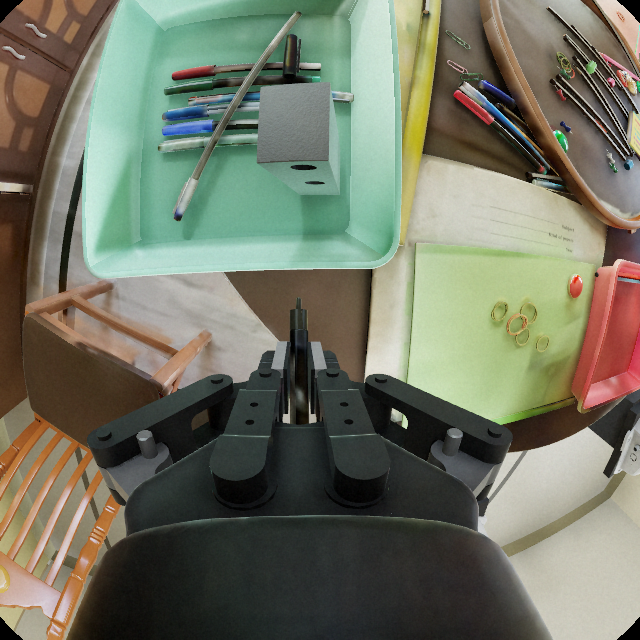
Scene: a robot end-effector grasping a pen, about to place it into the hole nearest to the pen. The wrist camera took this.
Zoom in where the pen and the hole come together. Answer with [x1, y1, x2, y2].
[170, 110, 490, 430]
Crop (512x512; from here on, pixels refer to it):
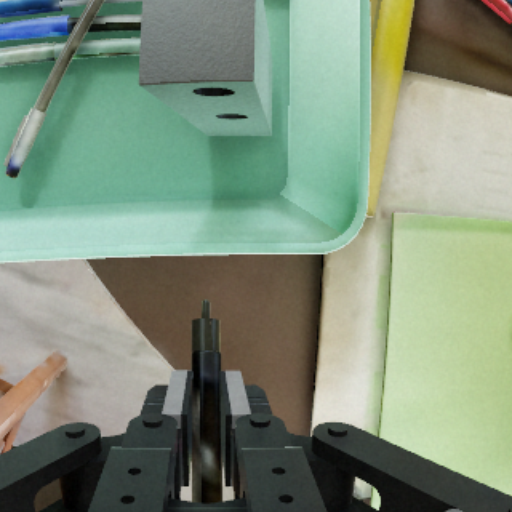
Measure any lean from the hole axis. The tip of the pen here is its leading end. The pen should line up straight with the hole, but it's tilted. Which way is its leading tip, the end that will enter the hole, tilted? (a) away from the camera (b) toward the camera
a
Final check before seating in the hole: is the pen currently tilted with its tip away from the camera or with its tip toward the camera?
It is tilted with its tip 24.8° away from the camera.
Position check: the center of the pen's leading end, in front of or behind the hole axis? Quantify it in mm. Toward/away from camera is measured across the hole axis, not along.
Hard to tell from this view: probably between 4.0 mm in front and 6.0 mm behind. A closer look or another angle would help.
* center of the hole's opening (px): [214, 91]
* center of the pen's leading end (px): [205, 299]
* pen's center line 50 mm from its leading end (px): [206, 450]
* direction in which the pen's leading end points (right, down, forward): [-0.01, -0.99, 0.15]
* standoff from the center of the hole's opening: 68.3 mm
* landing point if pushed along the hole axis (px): [208, 94]
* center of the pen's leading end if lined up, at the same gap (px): [211, 302]
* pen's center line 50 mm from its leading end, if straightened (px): [206, 433]
